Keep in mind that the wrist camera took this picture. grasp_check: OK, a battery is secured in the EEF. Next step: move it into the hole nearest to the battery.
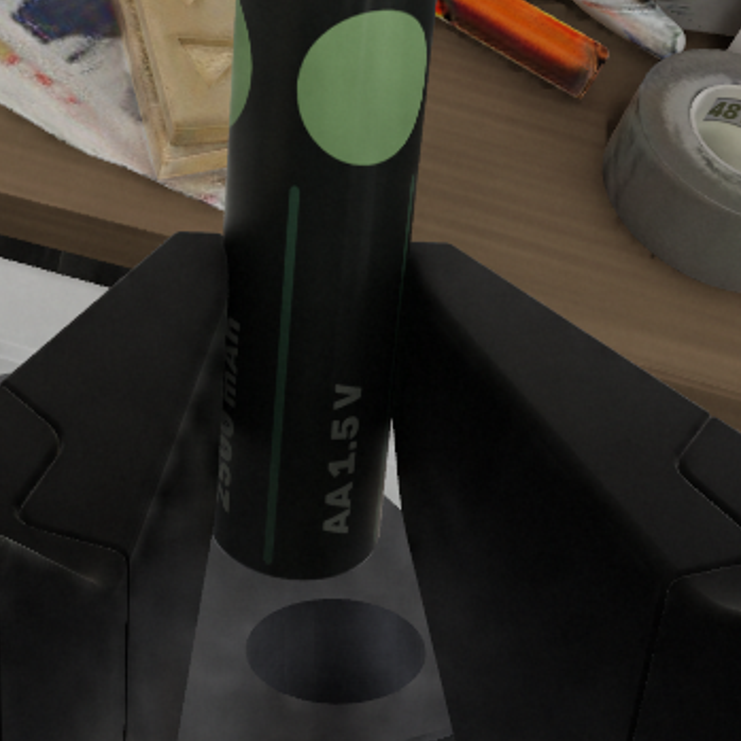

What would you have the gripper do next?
Tilt the battery's tail end 6° to the left and 6° further from the camera, pivoting on its leading end. Shift the battery 3 mm to the right and 2 mm nearer to the camera. Then slide it straight in.
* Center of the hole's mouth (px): [334, 648]
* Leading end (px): [292, 532]
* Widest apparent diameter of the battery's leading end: 171 px
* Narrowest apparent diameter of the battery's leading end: 101 px
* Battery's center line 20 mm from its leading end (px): [309, 318]
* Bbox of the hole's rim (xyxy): [245, 598, 425, 703]
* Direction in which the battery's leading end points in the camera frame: [-0.03, 0.93, 0.37]
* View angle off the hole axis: 56°
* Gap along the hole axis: 10 mm
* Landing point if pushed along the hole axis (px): [296, 635]
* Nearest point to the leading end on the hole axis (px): [332, 543]
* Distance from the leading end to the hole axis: 4 mm
